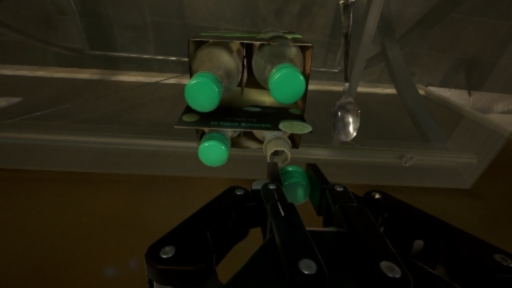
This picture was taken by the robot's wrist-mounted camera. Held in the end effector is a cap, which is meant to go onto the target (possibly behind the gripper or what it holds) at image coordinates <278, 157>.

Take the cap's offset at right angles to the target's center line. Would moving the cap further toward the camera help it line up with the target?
Yes
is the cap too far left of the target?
no
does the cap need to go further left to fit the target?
yes
